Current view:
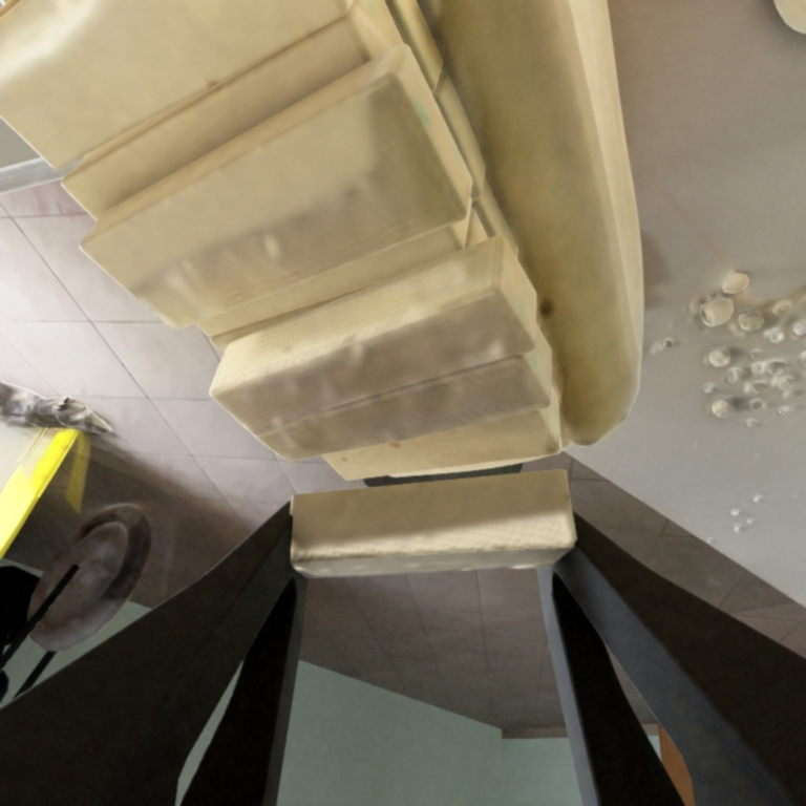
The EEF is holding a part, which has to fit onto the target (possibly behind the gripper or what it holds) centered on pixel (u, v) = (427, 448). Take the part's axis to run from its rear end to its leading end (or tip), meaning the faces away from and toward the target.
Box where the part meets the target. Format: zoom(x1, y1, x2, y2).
zoom(190, 270, 670, 750)
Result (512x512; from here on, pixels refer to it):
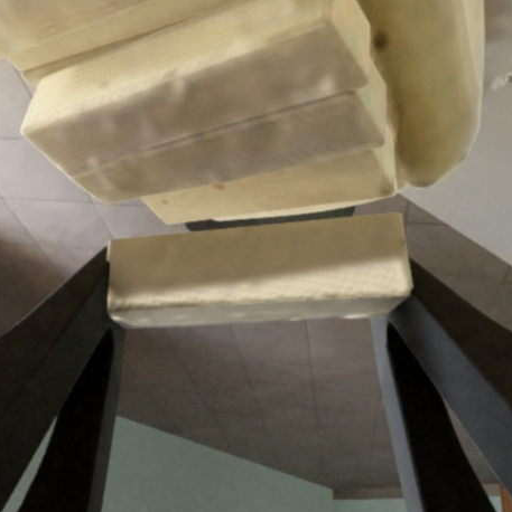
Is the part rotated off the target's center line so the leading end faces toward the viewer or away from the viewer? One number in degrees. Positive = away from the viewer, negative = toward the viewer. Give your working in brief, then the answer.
If it were straight, the part would be seen about 61° from end-on
It's seen about 72° from end-on
Its rear end leans 72 - 61 = 11° away from the viewer, so its leading end points toward the viewer
Answer: -11
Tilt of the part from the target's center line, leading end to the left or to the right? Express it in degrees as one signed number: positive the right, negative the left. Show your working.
Leading end at (247, 241)
10 mm back along its center line: (248, 298)
If it were straight, that would be at (238, 294)
The difference has a component of 10.6 px to the right
At about 6.01 px/mm, that's 10.6 / 6.01 = 1.8 mm
Its rear end leans asin(1.8 / 10) = 10° that way, so its leading end points to the left
Answer: -10
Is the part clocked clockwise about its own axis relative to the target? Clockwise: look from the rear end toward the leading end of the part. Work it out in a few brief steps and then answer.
Across its leading end, its midline runs from (109, 254) to (400, 228)
Matched to the target, that would run from (125, 262) to (395, 215)
So it's rolled about 14° clockwise
Answer: Yes
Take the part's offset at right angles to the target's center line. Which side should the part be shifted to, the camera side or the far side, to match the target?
The camera side, 1.9 mm.
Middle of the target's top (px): (254, 190)
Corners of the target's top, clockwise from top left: (124, 184), (370, 142), (397, 197), (166, 227)
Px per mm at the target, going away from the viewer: 3.0
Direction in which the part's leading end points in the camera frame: [-0.01, -0.89, 0.46]
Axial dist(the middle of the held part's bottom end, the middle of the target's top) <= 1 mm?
No
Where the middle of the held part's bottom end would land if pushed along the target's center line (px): (254, 196)
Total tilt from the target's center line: 14 degrees
